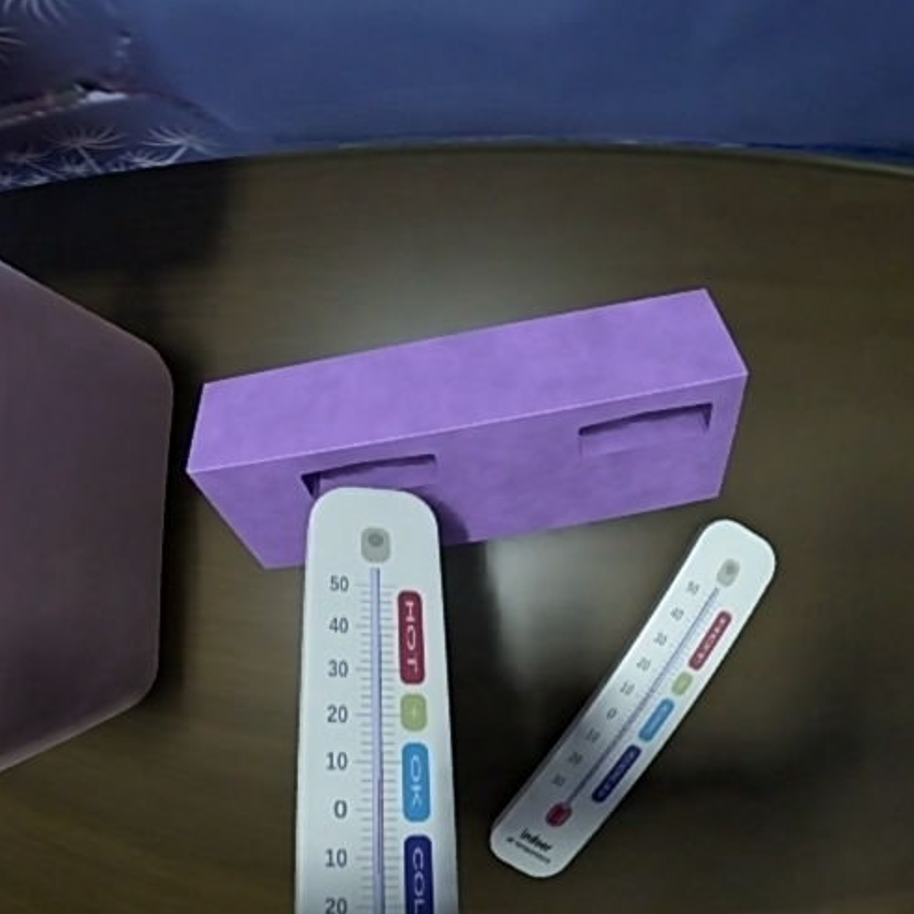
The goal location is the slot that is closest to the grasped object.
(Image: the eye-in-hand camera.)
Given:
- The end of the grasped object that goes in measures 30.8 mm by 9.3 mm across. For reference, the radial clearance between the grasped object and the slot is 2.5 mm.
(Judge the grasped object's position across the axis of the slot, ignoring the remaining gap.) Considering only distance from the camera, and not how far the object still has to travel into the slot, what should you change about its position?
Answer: Move it farther from the camera
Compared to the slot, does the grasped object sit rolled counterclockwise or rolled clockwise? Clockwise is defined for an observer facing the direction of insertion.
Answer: clockwise
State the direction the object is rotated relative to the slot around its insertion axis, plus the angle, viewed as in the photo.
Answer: clockwise, 24°
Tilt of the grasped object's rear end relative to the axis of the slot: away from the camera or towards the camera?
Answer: away
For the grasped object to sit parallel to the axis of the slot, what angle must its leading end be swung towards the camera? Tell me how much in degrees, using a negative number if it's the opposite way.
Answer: -2
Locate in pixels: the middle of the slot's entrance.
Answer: [371, 477]
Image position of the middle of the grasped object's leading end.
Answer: [371, 496]
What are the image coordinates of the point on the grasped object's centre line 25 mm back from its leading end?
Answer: [372, 587]
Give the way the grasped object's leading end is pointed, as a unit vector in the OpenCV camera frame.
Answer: [-0.01, -0.76, 0.65]
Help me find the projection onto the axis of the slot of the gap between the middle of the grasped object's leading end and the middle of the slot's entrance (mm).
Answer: 8.2
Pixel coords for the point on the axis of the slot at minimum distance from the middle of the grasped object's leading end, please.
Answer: [371, 503]
